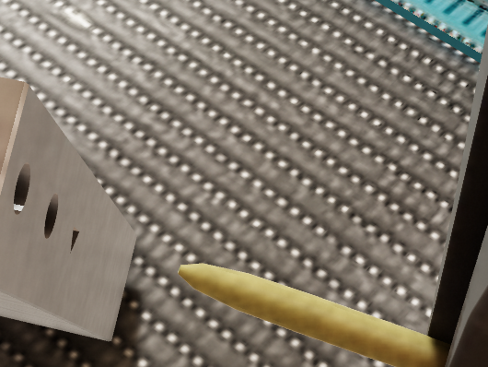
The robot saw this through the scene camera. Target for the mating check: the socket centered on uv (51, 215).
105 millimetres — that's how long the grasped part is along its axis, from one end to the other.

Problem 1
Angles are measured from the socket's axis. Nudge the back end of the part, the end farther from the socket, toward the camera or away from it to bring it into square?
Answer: Toward the camera

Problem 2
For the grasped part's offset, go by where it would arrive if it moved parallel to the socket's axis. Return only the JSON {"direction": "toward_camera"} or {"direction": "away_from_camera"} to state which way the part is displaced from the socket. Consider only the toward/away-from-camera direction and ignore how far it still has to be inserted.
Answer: {"direction": "away_from_camera"}

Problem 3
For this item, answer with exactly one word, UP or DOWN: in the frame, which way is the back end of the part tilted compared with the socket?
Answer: DOWN

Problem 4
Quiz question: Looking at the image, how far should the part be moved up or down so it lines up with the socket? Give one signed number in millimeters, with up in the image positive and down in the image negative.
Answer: +3.8 mm

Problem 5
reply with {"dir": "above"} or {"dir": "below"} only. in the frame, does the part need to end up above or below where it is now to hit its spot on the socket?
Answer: {"dir": "above"}
